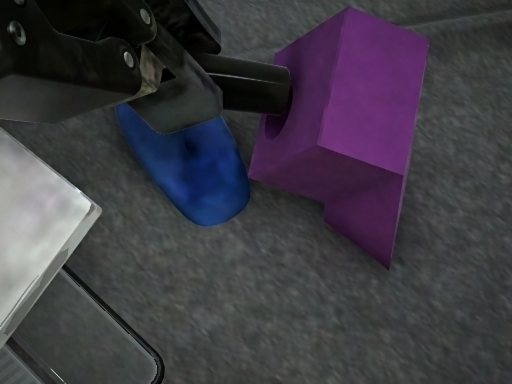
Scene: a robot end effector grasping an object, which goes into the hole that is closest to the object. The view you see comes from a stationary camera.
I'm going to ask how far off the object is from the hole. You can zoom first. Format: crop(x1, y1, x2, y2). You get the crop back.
crop(180, 10, 360, 190)
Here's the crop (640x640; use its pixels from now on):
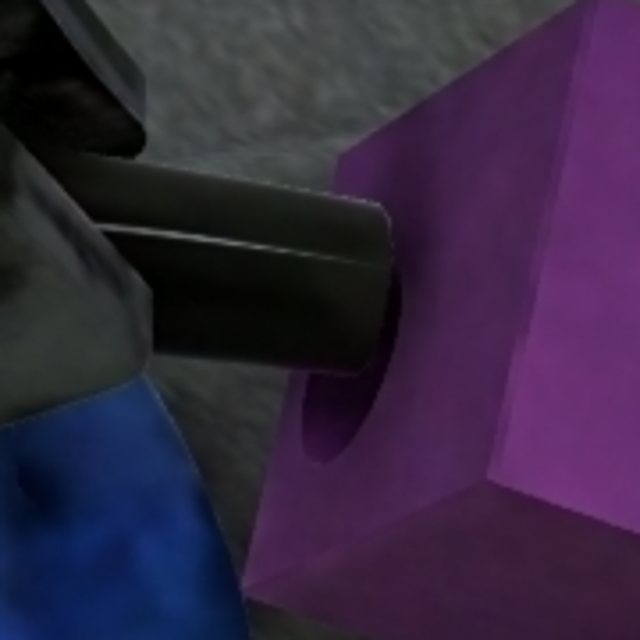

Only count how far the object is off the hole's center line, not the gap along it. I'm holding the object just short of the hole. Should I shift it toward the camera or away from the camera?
I should shift it away from the camera.

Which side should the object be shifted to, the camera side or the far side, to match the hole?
The far side, 2.5 mm.

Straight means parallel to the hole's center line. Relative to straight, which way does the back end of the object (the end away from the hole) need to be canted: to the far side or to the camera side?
Camera side

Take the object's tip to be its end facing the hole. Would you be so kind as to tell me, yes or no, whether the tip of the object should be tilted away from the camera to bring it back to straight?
Yes

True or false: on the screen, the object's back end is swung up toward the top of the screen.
False
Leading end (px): x=368, y=290
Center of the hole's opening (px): x=350, y=361
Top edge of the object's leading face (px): x=382, y=203
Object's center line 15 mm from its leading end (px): x=190, y=265
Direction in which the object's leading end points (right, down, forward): [0.97, 0.12, 0.23]
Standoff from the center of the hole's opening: 1.5 mm
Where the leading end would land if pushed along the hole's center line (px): x=385, y=296
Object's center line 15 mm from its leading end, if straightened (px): x=204, y=230
